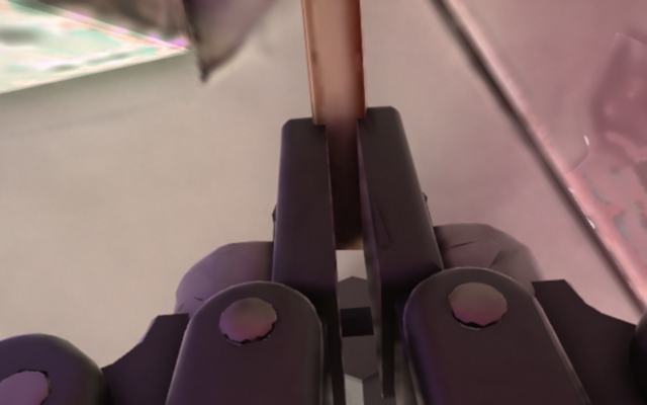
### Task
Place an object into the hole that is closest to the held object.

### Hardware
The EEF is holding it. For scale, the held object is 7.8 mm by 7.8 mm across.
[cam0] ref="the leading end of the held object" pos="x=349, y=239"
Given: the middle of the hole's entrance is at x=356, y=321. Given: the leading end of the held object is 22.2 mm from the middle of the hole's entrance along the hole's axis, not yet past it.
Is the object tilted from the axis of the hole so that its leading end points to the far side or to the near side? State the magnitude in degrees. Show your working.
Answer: If it were straight, the object would be seen about 59° from end-on
It's seen about 58° from end-on
Its rear end leans 59 - 58 = 1° to the near side, so its leading end points to the far side
Answer: 1 degree to the far side
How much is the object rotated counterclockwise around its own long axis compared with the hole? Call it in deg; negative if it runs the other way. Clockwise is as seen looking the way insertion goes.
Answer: -7
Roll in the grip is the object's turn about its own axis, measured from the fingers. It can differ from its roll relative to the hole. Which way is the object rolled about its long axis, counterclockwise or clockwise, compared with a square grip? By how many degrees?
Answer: 7 degrees clockwise
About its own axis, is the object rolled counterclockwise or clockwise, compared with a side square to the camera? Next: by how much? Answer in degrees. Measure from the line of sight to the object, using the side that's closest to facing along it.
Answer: 6 degrees clockwise
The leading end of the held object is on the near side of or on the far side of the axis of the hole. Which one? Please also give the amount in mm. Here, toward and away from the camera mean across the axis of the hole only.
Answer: 5.9 mm to the near side
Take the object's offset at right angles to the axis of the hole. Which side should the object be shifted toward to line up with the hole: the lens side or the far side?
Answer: the far side
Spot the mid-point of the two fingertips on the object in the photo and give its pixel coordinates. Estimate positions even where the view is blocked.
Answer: x=342, y=168
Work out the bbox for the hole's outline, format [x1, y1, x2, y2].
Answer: [333, 306, 380, 337]
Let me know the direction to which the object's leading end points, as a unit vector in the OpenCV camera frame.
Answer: [0.08, 0.88, 0.47]
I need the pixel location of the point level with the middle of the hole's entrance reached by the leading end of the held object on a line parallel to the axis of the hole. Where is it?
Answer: x=357, y=341
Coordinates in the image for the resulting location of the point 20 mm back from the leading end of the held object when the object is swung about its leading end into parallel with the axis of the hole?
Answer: x=341, y=125
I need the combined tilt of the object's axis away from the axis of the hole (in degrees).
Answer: 1
